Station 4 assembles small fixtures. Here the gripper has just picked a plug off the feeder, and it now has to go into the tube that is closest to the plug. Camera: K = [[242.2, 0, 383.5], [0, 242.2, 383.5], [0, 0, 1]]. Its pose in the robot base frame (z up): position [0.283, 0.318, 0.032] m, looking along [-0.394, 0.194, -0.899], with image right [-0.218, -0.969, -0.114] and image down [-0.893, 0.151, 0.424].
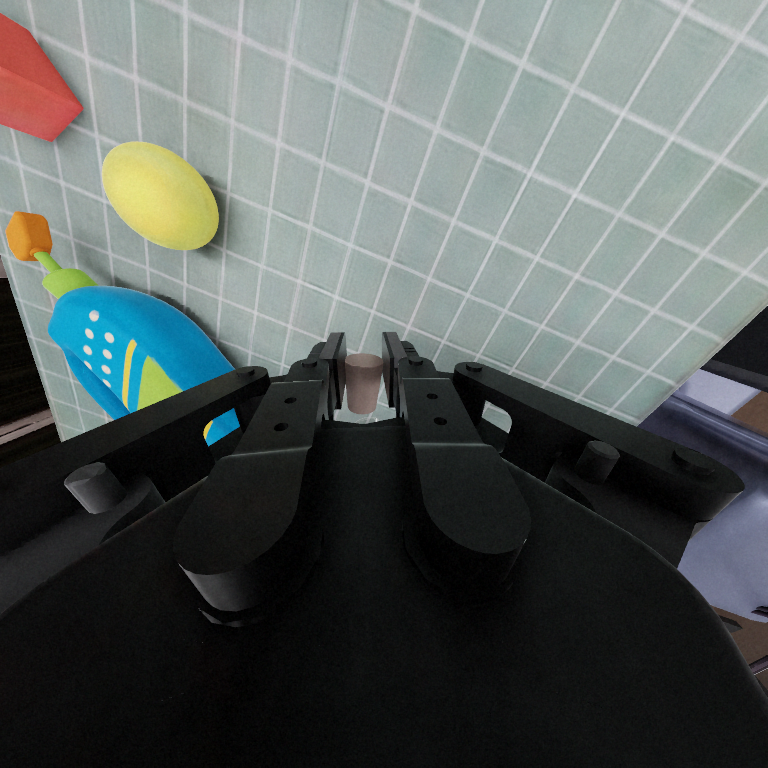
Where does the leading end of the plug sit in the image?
(361, 407)
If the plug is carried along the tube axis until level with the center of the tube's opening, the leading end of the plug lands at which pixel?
(363, 431)
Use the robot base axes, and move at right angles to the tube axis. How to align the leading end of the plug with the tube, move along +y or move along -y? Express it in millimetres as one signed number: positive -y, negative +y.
2.7
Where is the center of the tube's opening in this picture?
(369, 425)
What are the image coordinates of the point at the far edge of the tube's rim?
(369, 417)
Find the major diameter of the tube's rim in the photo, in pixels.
29 px
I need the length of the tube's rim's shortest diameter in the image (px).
17 px
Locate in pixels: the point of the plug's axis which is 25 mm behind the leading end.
(363, 364)
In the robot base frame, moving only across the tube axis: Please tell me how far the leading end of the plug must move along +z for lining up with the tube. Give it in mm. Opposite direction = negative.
-5.8
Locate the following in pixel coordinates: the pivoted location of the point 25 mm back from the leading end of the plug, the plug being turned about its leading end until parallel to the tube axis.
(359, 363)
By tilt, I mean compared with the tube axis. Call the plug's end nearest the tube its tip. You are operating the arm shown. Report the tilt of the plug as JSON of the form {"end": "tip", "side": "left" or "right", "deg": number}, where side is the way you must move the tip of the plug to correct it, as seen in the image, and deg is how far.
{"end": "tip", "side": "right", "deg": 5}
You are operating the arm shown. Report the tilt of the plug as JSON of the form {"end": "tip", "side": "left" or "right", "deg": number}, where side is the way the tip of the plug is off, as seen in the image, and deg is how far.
{"end": "tip", "side": "left", "deg": 5}
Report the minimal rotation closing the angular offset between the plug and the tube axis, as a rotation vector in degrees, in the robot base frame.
[0, 0, 5]
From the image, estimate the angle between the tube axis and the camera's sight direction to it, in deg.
55°
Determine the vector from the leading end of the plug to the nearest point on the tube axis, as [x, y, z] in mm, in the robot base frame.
[-0.6, -2.7, -5.8]
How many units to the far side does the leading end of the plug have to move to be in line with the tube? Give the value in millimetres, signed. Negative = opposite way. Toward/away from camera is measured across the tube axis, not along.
5.1
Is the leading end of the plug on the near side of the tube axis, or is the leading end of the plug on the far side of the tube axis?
near side
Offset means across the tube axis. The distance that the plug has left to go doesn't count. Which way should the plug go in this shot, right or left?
It should go right.
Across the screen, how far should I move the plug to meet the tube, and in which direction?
3.9 mm to the right
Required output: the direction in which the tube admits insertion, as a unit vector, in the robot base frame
[-0.98, 0.21, -0.01]
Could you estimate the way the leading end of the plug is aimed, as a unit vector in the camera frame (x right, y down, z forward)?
[-0.08, 0.90, 0.44]
